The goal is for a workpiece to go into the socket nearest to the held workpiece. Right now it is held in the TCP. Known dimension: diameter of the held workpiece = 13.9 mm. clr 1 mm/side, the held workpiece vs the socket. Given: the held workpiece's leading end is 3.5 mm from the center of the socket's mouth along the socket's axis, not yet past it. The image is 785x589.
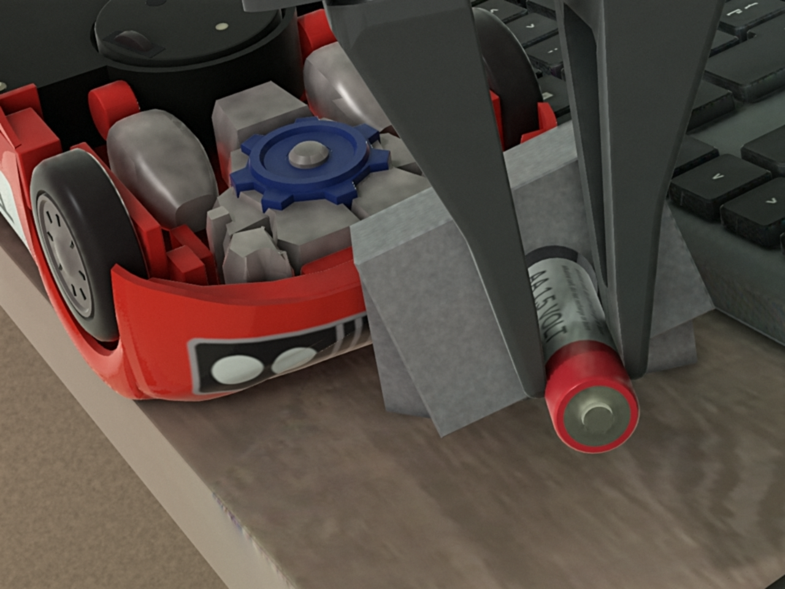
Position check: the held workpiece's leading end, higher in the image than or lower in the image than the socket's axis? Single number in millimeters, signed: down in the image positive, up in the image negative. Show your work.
Leading end at (553, 292), socket at (553, 289)
Gap along the axis ≈ 3.5 mm
Pushed straight in, it lands at (551, 288)
Its miss has a component of 0.9 px up in the image
Scale that way ≈ 5.45 px/mm
Offset = 0.9 / 5.45 = 0.2 mm
=> -0.2
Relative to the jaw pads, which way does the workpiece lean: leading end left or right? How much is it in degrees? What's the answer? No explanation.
Right, 1°
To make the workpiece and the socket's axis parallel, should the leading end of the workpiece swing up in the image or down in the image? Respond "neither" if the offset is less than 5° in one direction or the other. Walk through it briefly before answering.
Leading end at (553, 292)
50 mm back along its center line: (598, 420)
If it were straight, that would be at (587, 365)
The difference has a component of 56.3 px down in the image
At about 6.13 px/mm, that's 56.3 / 6.13 = 9.2 mm
Its tail end leans asin(9.2 / 50) = 11° that way, so its leading end points up in the image
=> Down
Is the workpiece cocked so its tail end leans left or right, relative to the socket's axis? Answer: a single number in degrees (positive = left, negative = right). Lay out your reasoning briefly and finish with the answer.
Leading end at (553, 292)
50 mm back along its center line: (598, 420)
If it were straight, that would be at (587, 365)
The difference has a component of 12.3 px right
At about 6.33 px/mm, that's 12.3 / 6.33 = 1.9 mm
Its tail end leans asin(1.9 / 50) = 2° that way, so its leading end points left
=> -2
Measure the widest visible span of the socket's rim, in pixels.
90 px
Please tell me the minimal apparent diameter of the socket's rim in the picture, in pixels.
86 px
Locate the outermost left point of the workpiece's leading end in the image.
(514, 293)
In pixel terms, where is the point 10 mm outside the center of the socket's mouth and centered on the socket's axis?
(559, 302)
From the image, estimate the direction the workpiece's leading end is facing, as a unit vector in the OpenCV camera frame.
[-0.08, -0.40, 0.91]
